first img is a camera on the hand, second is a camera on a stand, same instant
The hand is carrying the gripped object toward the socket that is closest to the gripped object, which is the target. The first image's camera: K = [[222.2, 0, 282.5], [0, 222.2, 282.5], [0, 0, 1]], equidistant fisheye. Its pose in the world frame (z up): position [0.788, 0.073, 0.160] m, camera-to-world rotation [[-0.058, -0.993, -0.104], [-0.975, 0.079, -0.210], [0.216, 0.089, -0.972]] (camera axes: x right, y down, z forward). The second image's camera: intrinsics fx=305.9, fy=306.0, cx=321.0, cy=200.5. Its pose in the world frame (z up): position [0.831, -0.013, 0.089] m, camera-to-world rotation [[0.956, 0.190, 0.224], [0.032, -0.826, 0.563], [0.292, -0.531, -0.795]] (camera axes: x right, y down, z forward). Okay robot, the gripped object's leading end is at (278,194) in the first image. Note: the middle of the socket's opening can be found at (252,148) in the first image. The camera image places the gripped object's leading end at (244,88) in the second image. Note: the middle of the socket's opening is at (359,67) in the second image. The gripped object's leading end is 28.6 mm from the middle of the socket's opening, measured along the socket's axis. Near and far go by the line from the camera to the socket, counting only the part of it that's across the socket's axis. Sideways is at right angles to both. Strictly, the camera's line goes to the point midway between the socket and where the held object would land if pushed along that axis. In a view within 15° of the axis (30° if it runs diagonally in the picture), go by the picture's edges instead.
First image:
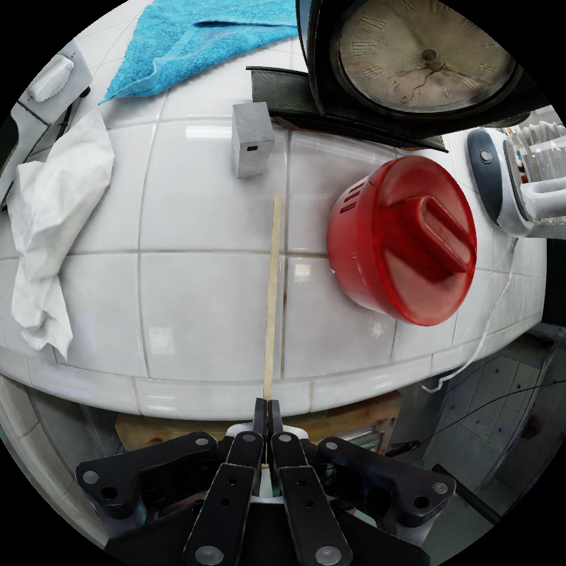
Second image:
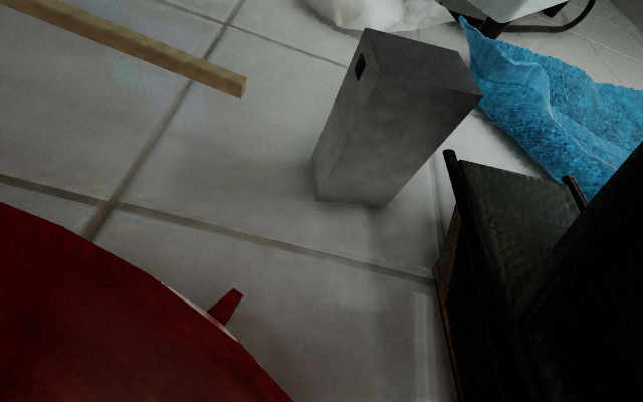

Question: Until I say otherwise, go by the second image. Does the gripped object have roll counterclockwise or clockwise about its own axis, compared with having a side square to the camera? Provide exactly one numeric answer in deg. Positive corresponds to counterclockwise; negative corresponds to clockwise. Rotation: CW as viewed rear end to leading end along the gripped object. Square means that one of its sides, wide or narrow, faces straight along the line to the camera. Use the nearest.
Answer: -28
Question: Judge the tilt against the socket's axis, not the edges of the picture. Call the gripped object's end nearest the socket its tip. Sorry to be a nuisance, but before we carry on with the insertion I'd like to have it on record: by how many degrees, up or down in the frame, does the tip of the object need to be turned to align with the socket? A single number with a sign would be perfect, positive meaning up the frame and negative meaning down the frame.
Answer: +12°
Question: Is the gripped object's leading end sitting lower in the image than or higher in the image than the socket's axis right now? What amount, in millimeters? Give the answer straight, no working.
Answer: lower, 9.7 mm
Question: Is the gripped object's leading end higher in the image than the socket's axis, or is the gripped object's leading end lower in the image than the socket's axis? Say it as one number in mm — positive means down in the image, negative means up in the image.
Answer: 9.7
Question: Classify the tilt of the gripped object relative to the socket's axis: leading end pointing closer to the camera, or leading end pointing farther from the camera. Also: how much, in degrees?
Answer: closer, 12 deg
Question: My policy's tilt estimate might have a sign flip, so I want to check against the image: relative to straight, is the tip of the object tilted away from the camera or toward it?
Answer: The tip is tilted toward the camera.
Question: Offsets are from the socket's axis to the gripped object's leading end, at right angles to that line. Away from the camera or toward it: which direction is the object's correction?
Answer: Away from the camera.
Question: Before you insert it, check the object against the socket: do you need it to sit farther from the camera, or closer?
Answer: Farther
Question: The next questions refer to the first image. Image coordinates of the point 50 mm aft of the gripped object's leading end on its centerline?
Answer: (272,284)
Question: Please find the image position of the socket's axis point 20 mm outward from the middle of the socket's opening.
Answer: (259,180)
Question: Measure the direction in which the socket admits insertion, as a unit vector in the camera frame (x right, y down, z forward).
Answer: [-0.20, -0.97, -0.13]
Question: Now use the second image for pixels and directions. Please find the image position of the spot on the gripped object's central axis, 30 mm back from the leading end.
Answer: (104,31)
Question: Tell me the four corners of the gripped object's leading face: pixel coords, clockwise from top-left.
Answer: (248,77), (245,91), (239,100), (243,84)
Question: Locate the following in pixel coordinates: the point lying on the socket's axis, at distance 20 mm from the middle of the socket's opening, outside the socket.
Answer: (283,50)
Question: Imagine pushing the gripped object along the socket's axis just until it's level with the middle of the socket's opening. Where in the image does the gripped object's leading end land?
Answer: (358,108)
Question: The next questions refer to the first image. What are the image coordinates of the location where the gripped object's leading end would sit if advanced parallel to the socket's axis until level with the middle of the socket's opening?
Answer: (268,150)
